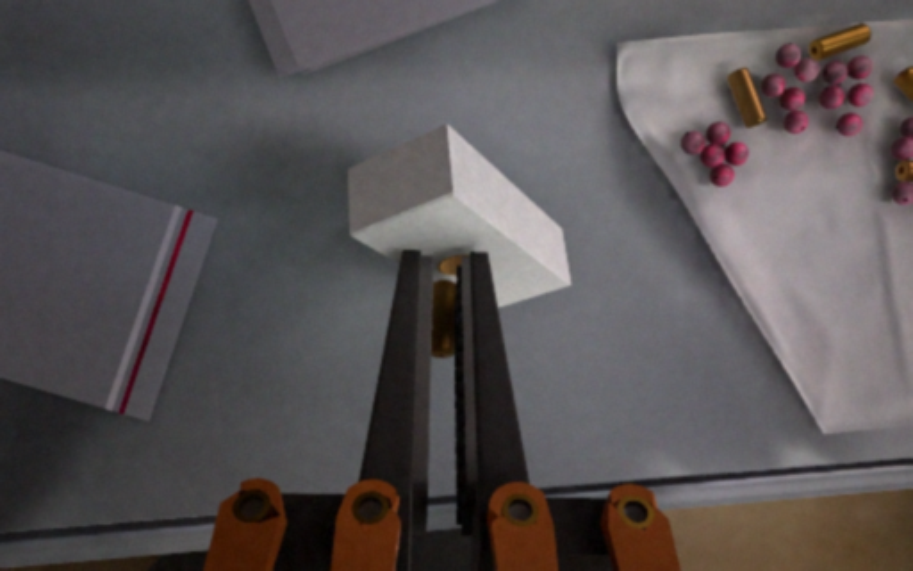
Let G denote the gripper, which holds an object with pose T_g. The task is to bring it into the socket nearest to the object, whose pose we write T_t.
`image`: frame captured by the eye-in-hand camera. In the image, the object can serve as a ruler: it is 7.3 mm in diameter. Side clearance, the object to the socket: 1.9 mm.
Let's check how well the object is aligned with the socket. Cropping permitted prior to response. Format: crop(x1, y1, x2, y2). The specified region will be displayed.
crop(370, 220, 550, 400)
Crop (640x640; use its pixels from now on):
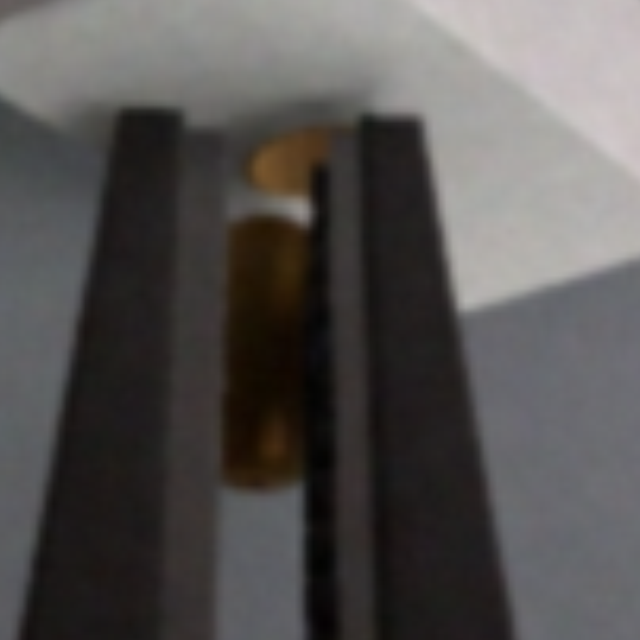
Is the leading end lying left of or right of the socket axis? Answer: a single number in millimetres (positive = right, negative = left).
-5
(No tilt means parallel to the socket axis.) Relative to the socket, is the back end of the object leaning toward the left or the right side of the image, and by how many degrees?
Toward the left side, 8.1 degrees
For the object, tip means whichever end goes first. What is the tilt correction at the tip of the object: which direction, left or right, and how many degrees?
Left, 8.1°
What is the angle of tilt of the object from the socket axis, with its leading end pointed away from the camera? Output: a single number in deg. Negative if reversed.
-4.3
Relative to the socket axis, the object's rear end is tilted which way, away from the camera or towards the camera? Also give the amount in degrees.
Away, 4.3°
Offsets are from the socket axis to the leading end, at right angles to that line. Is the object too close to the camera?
No.
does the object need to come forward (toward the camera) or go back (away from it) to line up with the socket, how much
forward, 3 mm
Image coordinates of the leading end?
[269, 227]
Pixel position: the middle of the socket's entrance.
[327, 163]
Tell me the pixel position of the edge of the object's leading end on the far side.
[272, 244]
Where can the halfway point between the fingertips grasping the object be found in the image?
[265, 254]
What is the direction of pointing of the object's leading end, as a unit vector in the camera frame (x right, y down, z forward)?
[0.06, -0.94, 0.34]
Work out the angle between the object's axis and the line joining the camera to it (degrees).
70.0°
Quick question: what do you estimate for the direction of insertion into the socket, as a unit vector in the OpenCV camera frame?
[-0.08, -0.91, 0.41]
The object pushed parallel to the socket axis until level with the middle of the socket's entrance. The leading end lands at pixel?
[266, 185]
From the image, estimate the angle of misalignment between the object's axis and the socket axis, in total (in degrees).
9.2°
